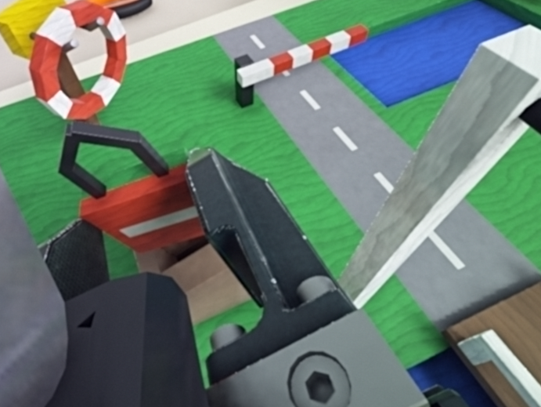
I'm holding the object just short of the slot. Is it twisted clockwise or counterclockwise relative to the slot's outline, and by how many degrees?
Clockwise, 14 degrees.

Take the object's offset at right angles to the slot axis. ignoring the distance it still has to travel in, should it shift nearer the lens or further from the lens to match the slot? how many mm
further from the lens, 0.8 mm

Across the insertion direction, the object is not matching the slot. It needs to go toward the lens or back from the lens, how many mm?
Back from the lens, 0.8 mm.

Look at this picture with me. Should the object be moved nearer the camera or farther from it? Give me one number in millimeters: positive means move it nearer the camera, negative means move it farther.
-0.8 mm

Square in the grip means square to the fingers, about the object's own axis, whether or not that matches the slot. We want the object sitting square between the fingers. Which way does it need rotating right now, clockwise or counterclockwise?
It needs rotating counterclockwise, by 12°.

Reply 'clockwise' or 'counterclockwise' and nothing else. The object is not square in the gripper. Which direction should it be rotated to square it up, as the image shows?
counterclockwise

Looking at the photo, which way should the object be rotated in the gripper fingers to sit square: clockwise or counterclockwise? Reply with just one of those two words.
counterclockwise

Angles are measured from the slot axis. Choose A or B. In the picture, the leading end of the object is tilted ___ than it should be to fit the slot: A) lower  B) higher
A

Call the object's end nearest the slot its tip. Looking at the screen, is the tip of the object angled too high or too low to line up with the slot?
Too low

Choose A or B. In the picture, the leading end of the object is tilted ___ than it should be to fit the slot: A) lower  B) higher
A
